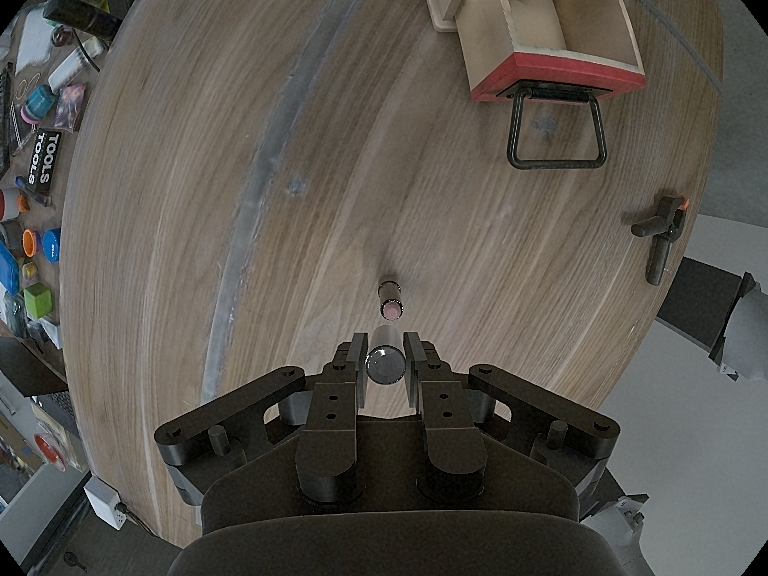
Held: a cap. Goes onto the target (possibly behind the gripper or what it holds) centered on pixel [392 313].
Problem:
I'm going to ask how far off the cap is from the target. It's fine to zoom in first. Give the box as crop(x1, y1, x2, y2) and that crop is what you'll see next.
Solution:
crop(330, 290, 430, 390)
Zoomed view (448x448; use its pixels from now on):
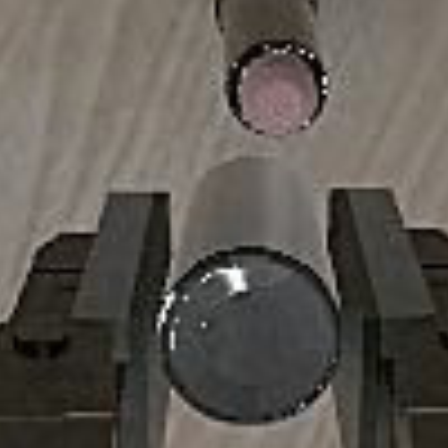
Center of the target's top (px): (279, 106)
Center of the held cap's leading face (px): (251, 224)
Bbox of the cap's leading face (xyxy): [183, 156, 320, 290]
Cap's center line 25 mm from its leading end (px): (251, 266)
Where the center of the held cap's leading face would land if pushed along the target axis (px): (246, 149)
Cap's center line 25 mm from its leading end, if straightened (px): (259, 317)
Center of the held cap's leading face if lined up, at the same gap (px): (289, 176)

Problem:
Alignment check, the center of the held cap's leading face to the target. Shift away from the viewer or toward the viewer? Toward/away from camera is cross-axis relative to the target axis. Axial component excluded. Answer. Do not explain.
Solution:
Toward

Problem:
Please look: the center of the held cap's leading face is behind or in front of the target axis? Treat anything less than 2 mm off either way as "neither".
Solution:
Behind

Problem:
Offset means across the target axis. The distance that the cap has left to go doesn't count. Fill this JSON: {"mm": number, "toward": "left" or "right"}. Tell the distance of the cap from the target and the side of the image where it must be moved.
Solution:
{"mm": 6, "toward": "right"}

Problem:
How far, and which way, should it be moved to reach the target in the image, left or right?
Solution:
6 mm right

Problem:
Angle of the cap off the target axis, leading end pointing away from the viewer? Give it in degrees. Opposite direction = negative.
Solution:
+15
